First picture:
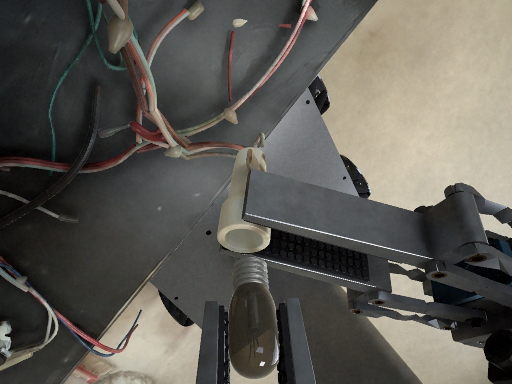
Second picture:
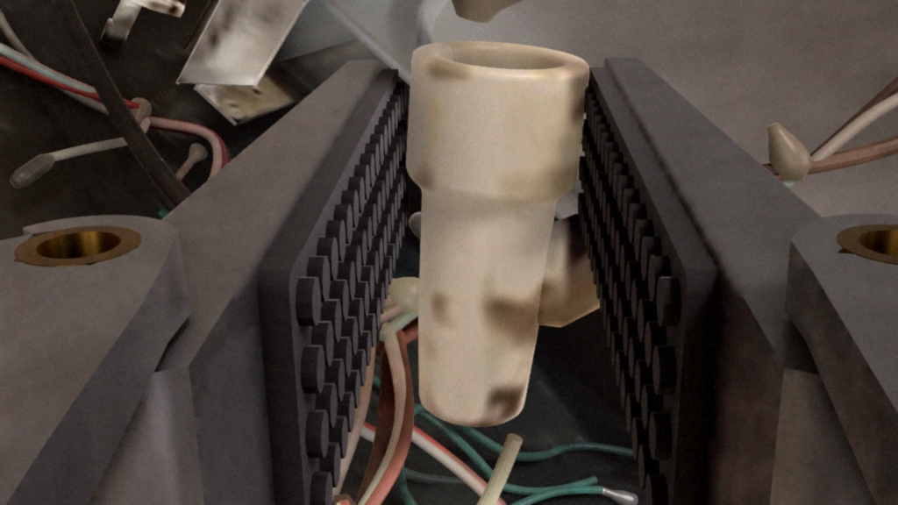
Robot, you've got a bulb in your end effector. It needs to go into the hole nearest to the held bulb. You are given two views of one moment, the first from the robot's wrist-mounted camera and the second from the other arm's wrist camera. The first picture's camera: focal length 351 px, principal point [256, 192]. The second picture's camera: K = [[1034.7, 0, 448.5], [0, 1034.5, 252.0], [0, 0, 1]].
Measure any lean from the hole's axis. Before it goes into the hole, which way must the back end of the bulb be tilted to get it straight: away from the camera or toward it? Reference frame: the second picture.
The back end must be tilted 3.8° away from the camera.
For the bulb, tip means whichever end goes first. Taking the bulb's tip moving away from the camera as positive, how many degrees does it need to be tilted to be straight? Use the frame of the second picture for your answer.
-3.8°
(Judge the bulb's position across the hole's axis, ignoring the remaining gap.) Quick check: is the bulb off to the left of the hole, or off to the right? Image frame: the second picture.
It's off to the left.
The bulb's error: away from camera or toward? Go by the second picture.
Toward the camera.
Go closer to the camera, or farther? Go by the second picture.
Farther.
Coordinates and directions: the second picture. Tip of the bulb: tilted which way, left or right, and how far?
9.0° to the left
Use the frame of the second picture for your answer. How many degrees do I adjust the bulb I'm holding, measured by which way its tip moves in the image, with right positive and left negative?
9.0°
